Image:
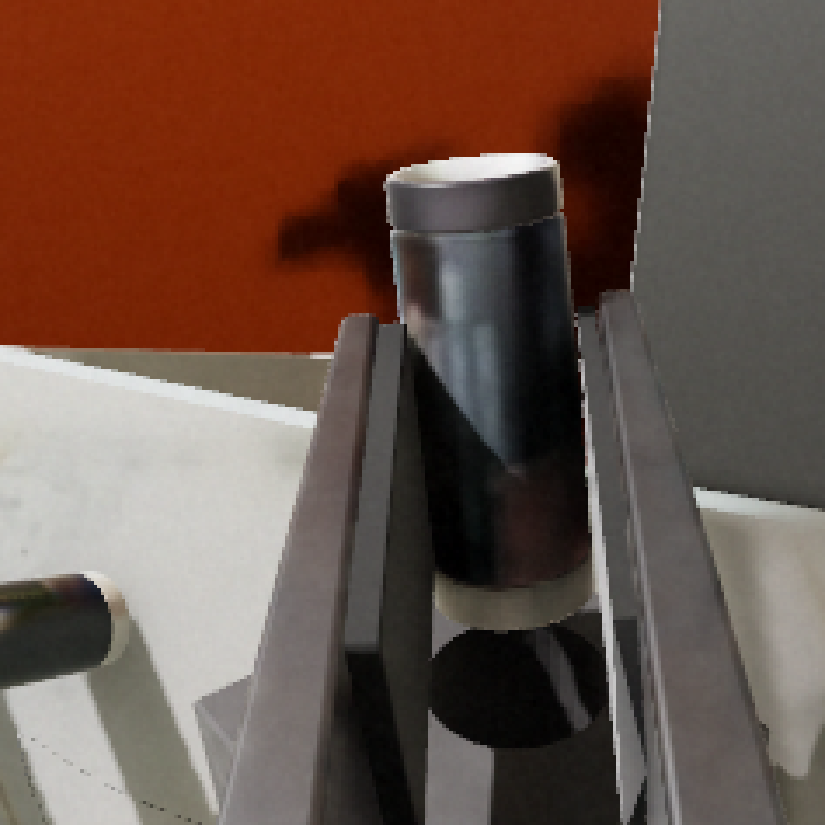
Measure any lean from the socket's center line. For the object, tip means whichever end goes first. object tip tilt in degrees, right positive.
3
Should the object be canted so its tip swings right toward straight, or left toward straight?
Left
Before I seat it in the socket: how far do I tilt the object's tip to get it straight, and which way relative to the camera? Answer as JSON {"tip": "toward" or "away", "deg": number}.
{"tip": "away", "deg": 16}
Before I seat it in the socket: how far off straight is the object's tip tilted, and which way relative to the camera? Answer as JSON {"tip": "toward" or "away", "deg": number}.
{"tip": "toward", "deg": 16}
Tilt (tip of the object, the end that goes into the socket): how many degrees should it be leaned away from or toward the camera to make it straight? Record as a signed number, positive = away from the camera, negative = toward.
16°
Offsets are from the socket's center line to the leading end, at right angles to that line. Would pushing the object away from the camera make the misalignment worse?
Yes
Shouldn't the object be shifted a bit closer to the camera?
Yes
